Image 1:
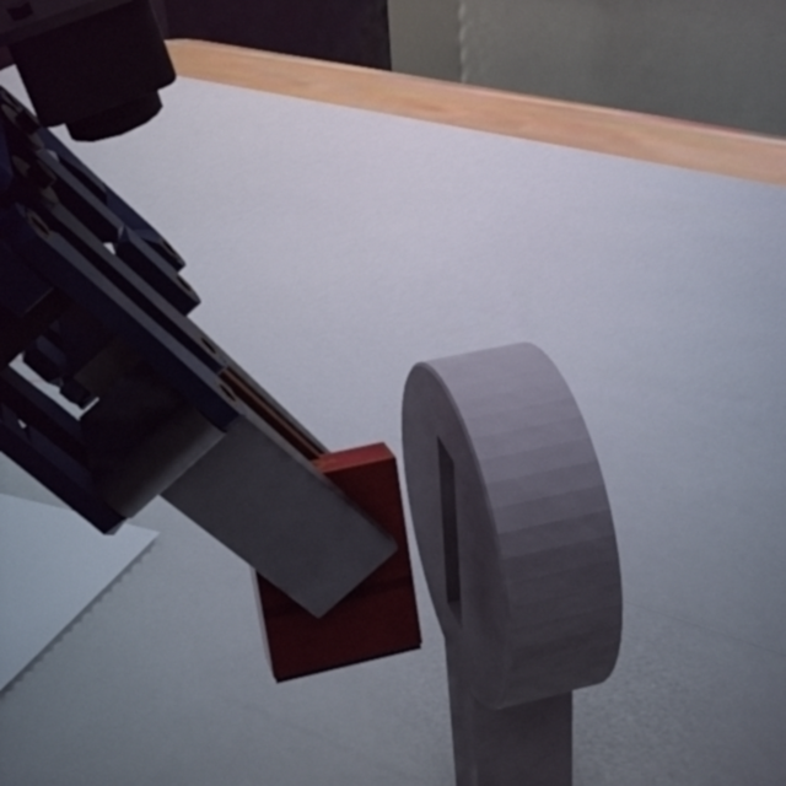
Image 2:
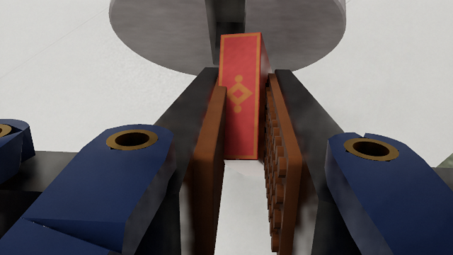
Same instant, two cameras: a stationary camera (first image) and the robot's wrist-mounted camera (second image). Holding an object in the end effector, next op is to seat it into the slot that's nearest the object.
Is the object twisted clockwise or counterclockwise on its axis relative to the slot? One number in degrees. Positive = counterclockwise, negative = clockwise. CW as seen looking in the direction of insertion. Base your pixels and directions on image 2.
+12.2
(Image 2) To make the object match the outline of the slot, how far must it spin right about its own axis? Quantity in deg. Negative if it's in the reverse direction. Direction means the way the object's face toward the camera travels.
+12.2
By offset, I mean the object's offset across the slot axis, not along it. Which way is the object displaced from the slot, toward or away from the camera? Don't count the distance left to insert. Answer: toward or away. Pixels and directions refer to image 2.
toward
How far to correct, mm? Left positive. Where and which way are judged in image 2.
9 mm
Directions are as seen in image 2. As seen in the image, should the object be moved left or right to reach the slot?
Left
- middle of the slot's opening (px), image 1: (450, 535)
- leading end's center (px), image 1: (404, 545)
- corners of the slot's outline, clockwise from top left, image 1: (437, 434), (453, 462), (462, 632), (446, 601)
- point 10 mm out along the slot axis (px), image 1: (405, 544)
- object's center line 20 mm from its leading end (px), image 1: (310, 567)
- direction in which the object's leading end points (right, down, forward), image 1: [0.96, -0.20, 0.20]
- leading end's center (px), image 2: (253, 66)
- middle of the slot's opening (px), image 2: (226, 38)
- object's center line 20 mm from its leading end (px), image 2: (251, 129)
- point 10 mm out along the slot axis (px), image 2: (225, 66)
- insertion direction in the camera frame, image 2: [0.04, -0.97, 0.23]
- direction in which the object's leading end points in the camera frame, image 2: [0.05, -0.97, 0.22]
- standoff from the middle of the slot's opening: 1.3 cm
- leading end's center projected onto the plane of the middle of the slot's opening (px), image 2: (254, 29)
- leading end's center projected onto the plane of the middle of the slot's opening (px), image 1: (461, 533)
